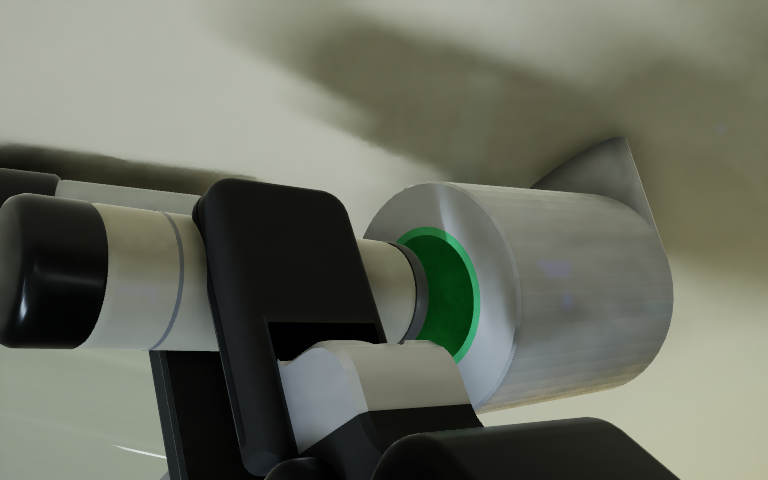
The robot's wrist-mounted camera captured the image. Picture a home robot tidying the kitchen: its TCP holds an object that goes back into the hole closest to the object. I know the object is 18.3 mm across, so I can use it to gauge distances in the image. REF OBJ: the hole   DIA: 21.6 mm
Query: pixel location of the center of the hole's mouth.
x=425, y=300
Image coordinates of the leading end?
x=391, y=298
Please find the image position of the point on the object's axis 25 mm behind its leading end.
x=260, y=288
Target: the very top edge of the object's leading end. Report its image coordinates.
x=392, y=242
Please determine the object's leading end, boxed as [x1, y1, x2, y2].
[356, 242, 430, 354]
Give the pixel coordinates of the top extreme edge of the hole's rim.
x=422, y=235
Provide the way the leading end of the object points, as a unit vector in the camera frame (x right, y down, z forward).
[0.76, 0.10, 0.65]
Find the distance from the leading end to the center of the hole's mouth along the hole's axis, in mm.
5.9
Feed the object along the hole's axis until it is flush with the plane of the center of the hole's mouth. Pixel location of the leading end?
x=417, y=297
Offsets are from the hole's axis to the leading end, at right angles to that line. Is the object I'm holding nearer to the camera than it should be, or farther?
It's farther than it should be.
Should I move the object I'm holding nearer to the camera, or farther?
I should move it nearer.
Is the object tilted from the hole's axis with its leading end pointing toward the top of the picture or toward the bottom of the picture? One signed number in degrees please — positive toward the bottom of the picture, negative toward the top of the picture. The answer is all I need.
5
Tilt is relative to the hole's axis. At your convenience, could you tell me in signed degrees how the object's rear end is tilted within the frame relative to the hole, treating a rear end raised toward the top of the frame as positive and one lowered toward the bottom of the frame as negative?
+5°
